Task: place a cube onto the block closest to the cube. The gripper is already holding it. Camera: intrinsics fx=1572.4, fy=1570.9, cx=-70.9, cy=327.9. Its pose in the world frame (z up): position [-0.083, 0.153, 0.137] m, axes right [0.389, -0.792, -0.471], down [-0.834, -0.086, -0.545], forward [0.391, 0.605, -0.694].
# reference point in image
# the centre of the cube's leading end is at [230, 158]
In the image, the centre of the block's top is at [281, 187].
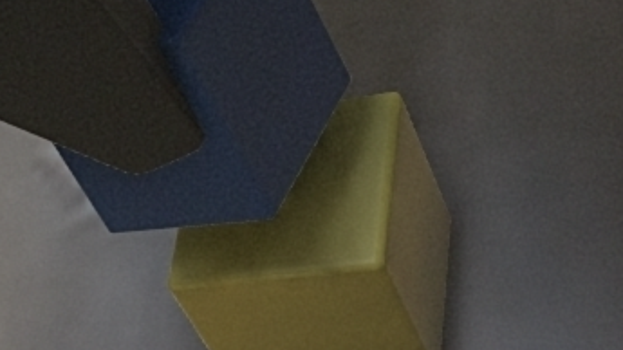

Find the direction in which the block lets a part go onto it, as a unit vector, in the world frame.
[0.00, 0.00, -1.00]

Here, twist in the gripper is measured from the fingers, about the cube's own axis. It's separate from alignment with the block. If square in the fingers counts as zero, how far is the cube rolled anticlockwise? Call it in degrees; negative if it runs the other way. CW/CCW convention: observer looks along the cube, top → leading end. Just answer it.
-13

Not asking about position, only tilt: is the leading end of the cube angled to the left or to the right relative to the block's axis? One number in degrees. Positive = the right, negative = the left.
1

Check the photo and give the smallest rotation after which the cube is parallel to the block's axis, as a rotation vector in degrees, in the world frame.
[11, -11, 0]

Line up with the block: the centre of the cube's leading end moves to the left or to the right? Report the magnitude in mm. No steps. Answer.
3.8 mm right

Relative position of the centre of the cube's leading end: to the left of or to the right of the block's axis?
left

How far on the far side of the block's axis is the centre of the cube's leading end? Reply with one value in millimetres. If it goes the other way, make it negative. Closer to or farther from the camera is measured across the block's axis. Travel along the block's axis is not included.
0.9

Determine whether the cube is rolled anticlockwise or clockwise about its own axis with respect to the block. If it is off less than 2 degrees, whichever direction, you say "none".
clockwise

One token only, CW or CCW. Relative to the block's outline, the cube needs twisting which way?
CCW

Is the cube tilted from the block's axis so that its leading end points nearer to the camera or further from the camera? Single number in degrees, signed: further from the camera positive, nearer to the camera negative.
-15

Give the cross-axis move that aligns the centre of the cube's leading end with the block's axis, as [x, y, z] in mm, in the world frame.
[1.7, -3.6, 0.0]
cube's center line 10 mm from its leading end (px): [194, 95]
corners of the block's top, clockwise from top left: [194, 118], [401, 86], [382, 266], [162, 287]
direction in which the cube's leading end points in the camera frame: [0.52, 0.70, 0.48]
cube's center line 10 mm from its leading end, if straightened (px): [201, 106]
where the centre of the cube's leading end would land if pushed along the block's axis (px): [251, 197]
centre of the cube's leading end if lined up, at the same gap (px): [261, 148]
